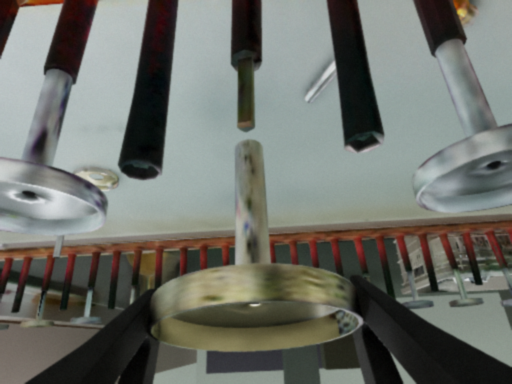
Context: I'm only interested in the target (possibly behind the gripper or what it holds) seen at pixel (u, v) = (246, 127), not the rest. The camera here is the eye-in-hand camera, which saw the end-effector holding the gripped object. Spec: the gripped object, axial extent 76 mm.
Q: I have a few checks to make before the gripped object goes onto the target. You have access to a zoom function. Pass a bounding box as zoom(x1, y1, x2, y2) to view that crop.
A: zoom(200, 90, 310, 200)
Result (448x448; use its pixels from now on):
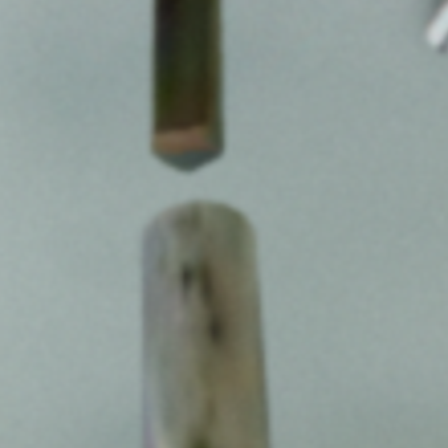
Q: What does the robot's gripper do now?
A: Tilt the gripped object's tail end 10° away from the camera, pivoting on its leading end. Then guide it straight on.
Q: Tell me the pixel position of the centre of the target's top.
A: (188, 152)
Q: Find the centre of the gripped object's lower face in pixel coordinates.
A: (199, 241)
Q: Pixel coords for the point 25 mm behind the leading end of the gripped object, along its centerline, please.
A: (206, 431)
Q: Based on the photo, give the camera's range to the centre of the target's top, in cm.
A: 15.3 cm
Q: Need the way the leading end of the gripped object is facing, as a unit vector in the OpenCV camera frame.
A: [-0.04, -0.82, 0.57]
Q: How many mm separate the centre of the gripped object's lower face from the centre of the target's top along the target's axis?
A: 11.9 mm
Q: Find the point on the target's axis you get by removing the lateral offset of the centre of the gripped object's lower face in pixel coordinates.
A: (191, 242)
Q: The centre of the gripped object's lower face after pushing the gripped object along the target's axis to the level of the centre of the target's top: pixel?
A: (195, 150)
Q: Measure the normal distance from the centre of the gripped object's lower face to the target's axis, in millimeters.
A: 0.9 mm
